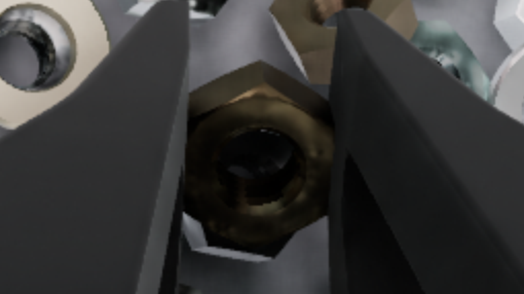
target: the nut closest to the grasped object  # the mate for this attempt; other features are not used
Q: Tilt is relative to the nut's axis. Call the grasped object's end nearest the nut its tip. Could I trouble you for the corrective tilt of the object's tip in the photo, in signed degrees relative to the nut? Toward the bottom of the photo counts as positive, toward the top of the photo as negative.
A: +25°
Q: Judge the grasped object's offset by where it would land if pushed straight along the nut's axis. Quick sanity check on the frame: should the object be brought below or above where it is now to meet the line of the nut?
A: Below
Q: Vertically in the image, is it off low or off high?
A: High
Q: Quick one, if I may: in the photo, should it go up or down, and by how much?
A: Down, 4.7 mm
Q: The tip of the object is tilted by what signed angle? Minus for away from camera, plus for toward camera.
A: -28°
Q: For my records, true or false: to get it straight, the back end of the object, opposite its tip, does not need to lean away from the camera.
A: False
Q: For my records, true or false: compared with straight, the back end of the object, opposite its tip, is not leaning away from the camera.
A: True
